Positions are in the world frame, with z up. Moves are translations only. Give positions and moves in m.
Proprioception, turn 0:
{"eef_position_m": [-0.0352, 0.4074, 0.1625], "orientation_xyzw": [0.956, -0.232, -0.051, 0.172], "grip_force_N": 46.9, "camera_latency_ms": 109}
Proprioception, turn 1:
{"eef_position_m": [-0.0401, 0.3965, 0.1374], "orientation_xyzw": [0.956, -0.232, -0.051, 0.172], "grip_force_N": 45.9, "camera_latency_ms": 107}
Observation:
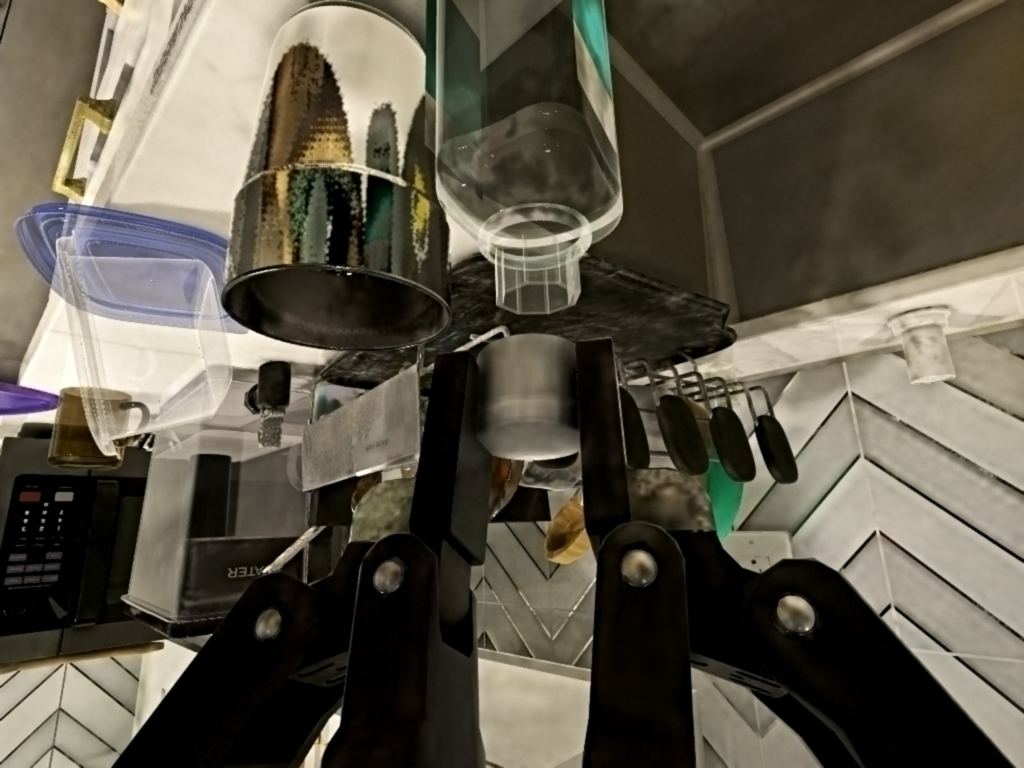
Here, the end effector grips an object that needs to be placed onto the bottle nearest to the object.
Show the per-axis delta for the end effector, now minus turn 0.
[-0.0049, -0.0109, -0.0251]
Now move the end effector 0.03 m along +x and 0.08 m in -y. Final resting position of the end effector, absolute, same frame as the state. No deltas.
[-0.0101, 0.3165, 0.1374]
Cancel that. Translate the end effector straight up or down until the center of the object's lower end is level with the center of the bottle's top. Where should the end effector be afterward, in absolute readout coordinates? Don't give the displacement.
[-0.0401, 0.3965, 0.1261]
